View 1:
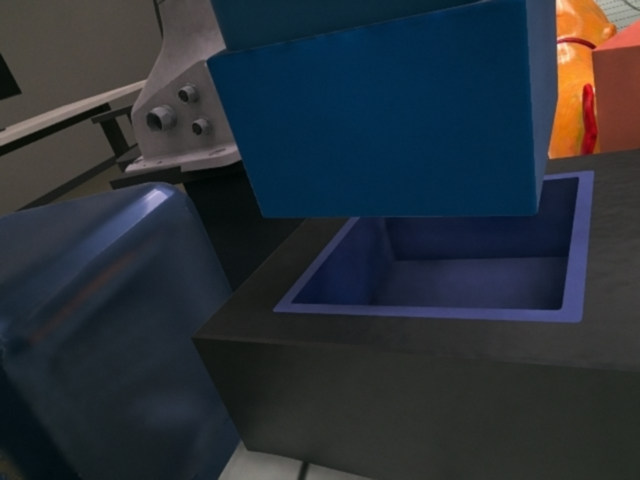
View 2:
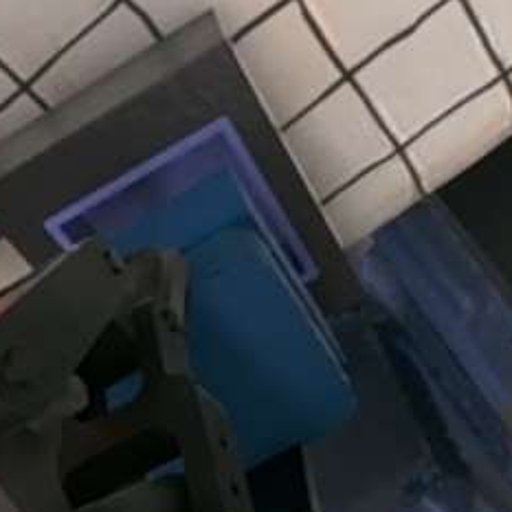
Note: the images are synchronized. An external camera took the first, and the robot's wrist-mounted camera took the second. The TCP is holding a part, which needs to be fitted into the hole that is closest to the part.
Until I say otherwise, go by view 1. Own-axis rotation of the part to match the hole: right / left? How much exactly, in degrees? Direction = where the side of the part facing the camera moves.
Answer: left, 0.8°
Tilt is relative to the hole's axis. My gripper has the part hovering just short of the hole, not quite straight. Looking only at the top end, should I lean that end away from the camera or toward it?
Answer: Away from the camera.
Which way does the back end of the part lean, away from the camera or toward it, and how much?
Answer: Toward the camera, 5.8 degrees.
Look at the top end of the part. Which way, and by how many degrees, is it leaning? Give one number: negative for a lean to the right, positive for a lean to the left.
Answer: -2.6°
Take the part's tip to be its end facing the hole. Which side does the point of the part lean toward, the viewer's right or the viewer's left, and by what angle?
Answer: The viewer's left, 2.6°
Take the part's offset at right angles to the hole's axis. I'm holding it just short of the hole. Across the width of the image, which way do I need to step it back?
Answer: To the right.
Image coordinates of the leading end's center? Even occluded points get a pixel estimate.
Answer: [418, 153]
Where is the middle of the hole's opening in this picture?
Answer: [442, 236]
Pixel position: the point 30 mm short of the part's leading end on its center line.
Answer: [397, 32]
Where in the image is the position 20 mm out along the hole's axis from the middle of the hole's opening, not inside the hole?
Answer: [427, 169]
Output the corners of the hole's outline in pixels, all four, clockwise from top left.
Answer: [376, 196], [579, 176], [561, 310], [289, 303]
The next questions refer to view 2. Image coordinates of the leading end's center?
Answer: [195, 289]
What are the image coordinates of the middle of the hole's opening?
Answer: [187, 250]
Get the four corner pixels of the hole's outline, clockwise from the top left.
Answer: [57, 226], [221, 129], [307, 272], [159, 349]
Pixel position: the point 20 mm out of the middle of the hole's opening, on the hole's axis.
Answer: [191, 280]
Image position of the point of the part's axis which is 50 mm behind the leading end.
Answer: [213, 376]
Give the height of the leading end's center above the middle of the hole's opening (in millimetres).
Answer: 24.7 mm
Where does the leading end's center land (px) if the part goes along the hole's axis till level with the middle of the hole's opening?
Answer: [190, 251]
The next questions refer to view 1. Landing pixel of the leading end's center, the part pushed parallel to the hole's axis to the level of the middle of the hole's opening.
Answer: [438, 237]
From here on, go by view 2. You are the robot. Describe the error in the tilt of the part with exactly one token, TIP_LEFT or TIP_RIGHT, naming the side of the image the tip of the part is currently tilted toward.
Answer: TIP_LEFT
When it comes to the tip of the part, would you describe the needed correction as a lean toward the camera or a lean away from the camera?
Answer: Toward
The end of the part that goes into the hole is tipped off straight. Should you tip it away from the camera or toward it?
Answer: toward
